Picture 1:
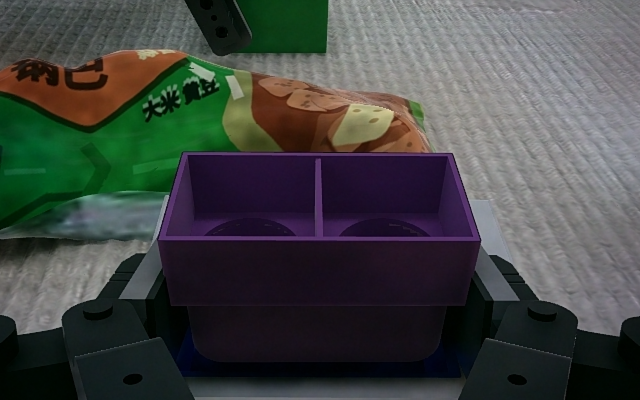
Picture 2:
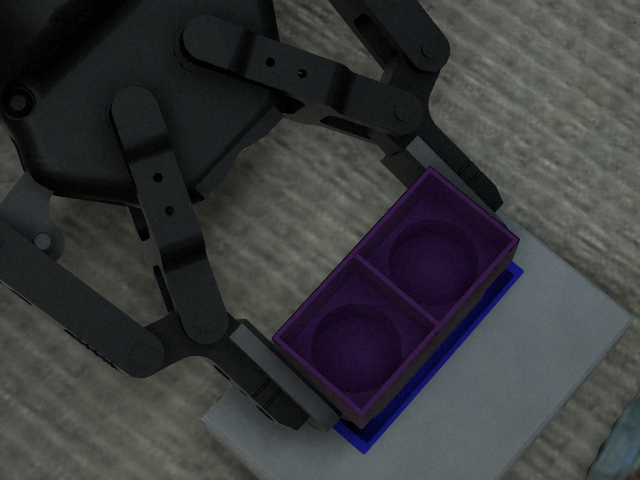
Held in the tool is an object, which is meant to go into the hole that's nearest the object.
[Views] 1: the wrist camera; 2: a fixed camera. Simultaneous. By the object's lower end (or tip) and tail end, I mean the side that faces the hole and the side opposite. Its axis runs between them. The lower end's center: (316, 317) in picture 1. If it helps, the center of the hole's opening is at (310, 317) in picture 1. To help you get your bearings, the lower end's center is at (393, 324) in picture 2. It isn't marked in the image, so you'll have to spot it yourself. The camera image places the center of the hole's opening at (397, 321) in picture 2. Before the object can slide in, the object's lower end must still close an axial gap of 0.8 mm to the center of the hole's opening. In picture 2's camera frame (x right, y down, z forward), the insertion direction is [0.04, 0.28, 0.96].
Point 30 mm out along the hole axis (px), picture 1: (313, 227)
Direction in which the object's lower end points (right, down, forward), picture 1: [-0.02, 0.79, 0.61]
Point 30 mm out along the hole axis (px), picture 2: (398, 295)
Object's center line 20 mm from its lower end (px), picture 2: (394, 306)
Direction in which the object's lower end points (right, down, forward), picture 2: [0.02, 0.29, 0.96]
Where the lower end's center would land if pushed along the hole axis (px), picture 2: (393, 324)
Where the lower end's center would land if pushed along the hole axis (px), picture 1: (316, 319)
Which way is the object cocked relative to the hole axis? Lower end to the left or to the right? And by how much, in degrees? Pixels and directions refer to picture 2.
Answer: 1° left
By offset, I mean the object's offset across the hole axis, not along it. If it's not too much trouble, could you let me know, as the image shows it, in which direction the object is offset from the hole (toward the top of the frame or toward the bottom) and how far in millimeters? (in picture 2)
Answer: Toward the bottom of the frame, 0.9 mm
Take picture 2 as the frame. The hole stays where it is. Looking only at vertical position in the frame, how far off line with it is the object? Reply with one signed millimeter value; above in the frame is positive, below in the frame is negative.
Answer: -0.9 mm
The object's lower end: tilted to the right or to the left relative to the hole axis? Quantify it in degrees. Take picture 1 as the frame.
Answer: 1° right
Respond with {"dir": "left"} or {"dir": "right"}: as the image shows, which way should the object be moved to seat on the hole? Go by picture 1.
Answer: {"dir": "left"}
